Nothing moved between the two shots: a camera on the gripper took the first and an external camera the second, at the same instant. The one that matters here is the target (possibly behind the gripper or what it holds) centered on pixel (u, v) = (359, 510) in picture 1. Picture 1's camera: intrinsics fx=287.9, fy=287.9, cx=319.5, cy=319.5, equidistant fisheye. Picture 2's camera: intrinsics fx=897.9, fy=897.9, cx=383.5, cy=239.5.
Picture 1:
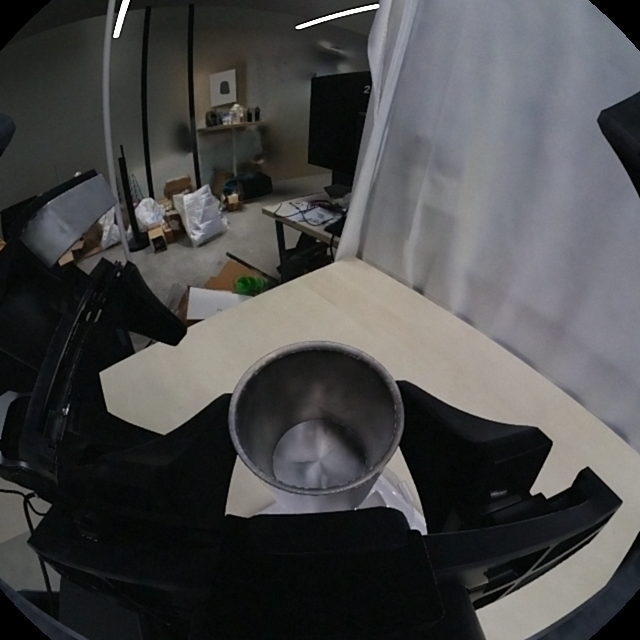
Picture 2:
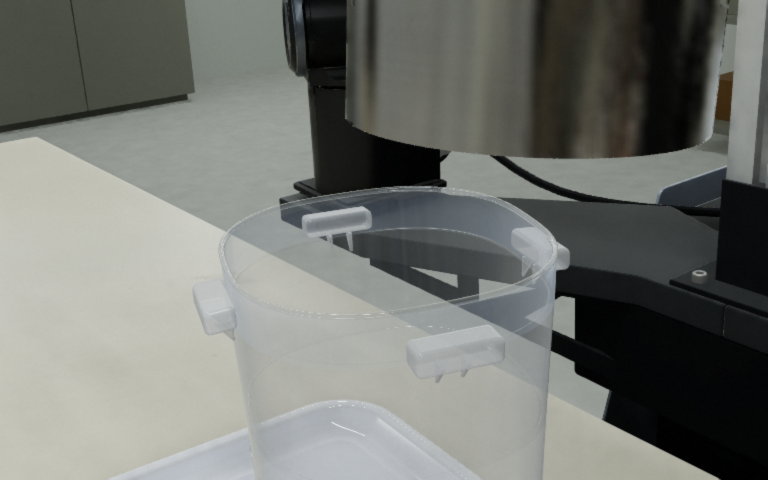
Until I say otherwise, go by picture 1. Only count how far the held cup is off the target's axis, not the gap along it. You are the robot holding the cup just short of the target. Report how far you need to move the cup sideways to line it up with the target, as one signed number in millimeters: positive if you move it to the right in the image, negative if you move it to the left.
+28 mm
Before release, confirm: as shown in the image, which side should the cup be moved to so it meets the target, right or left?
Right
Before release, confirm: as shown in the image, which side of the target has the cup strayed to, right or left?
Left
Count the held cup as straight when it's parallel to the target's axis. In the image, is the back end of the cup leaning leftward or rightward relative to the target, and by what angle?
Leftward, 3°
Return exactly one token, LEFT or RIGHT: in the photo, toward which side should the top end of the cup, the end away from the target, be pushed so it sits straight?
RIGHT
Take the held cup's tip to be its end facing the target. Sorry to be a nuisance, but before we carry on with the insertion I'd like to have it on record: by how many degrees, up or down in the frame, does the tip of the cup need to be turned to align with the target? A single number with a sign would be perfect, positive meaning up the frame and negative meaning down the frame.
-3°
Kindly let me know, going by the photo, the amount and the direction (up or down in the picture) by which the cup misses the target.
Up, 23 mm
